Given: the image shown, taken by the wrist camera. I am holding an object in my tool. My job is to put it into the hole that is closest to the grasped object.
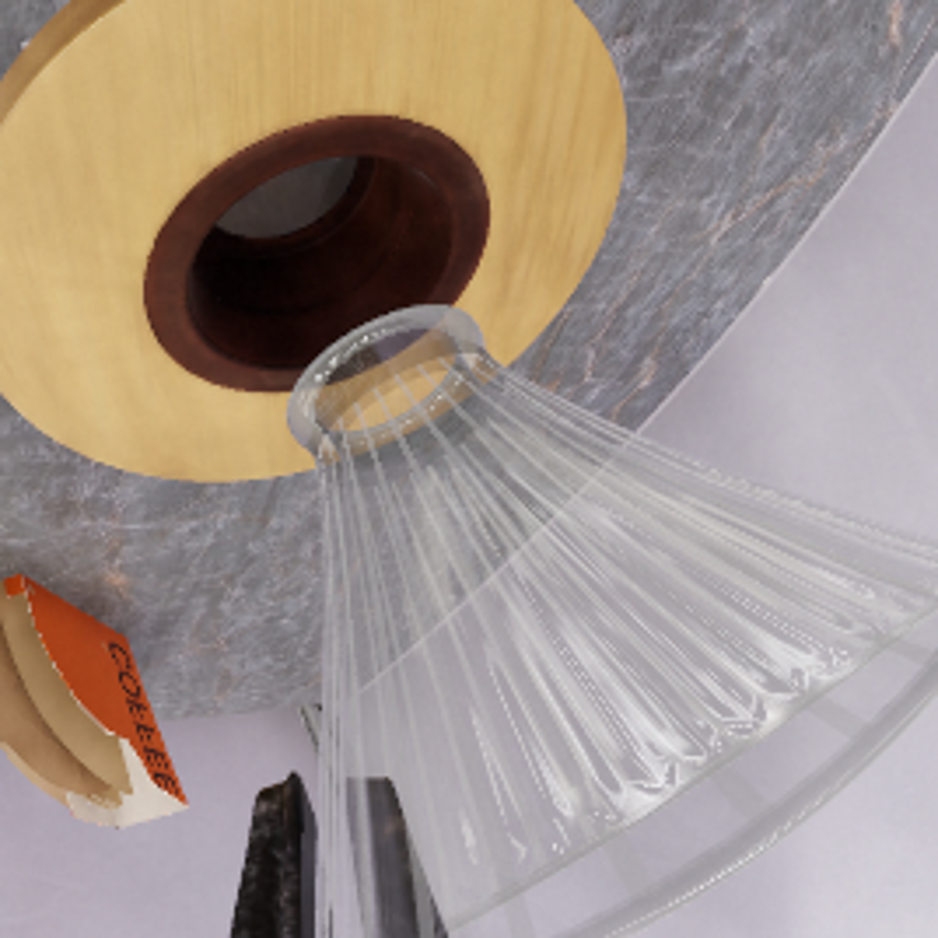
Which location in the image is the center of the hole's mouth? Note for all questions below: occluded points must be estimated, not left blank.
[326, 272]
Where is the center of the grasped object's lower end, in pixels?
[383, 377]
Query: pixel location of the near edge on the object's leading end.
[356, 323]
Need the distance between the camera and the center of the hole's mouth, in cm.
14.1 cm
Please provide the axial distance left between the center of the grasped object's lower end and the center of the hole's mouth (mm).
20.7 mm
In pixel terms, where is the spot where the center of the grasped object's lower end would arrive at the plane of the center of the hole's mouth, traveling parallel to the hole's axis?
[338, 289]
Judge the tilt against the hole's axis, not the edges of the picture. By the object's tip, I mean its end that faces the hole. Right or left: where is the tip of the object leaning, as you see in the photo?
left
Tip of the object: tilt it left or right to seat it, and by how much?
Right by 3.2°
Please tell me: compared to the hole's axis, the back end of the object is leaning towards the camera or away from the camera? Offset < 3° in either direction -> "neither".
Away
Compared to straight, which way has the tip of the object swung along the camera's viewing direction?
Toward the camera
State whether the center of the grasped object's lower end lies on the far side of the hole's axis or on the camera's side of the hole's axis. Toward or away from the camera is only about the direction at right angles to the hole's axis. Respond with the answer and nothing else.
Far side
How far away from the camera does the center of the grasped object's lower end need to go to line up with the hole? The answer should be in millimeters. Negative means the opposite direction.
-5.2
